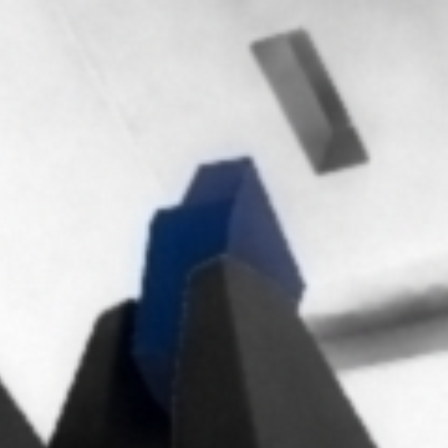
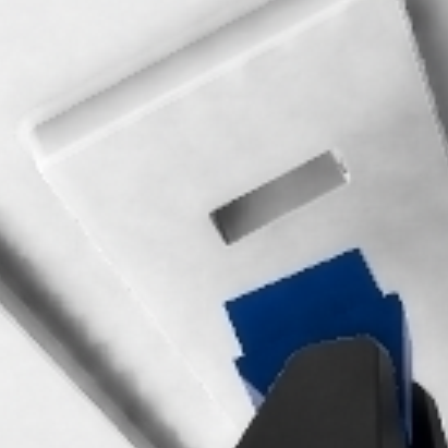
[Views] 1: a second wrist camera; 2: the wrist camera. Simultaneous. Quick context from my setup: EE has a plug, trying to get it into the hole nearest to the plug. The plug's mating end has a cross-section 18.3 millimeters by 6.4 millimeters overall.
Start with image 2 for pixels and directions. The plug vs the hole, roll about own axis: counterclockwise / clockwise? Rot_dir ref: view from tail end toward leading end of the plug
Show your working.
Across its leading end, its midline runs from (229, 317) to (362, 262)
Matched to the hole, that would run from (231, 321) to (361, 257)
So it's rolled about 6° clockwise
So: clockwise
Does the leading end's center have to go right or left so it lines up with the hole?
right
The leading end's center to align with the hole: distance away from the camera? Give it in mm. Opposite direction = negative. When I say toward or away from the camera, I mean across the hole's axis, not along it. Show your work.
Image 2: leading end at (296, 290), hole at (280, 198)
Image 1: leading end at (253, 227), hole at (310, 103)
Let g be the gap along the axis, d the offset away from image 2's camera, and s the offset to the right in image 2
s ≈ -3.6 mm
In image 2 it looks 11.1 mm out along the axis: 0.73 g + 0.69 d + 0.01 s = 11.1
In image 1 it looks 15.1 mm out along the axis: 0.56 g - 0.57 d - 0.6 s = 15.1
Solving: g = 19.0 mm, d = -4.0 mm
So: 4.0
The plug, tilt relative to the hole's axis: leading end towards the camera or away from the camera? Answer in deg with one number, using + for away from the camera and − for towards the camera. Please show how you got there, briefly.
Leading end at (296, 290)
10 mm back along its center line: (322, 348)
If it were straight, that would be at (323, 347)
The difference has a component of 0.8 px away from the camera
At about 4.84 px/mm, that's 0.8 / 4.84 = 0.2 mm
Its tail end leans asin(0.2 / 10) = 1° that way, so its leading end points towards the camera
So: -1
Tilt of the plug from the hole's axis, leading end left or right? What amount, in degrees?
right, 1°
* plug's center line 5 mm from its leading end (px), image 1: (242, 254)
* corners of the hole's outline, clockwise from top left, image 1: (247, 44), (304, 26), (371, 161), (315, 175)
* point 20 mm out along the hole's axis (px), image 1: (268, 199)
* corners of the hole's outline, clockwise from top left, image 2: (208, 213), (336, 147), (351, 182), (227, 246)
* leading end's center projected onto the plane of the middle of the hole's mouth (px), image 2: (248, 191)
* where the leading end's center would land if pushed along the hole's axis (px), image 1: (293, 135)
